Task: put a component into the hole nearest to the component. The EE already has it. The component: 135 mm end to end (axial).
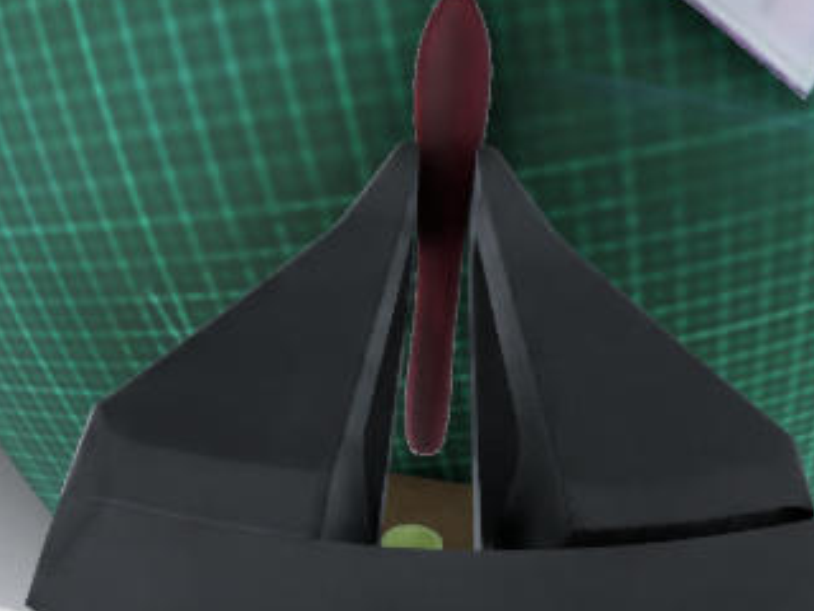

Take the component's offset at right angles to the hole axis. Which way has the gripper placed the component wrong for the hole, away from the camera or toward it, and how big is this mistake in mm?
Away from the camera, 7 mm.

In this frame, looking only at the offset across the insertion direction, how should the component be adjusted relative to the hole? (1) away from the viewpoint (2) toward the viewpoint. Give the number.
2

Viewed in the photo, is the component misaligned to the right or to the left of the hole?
Right
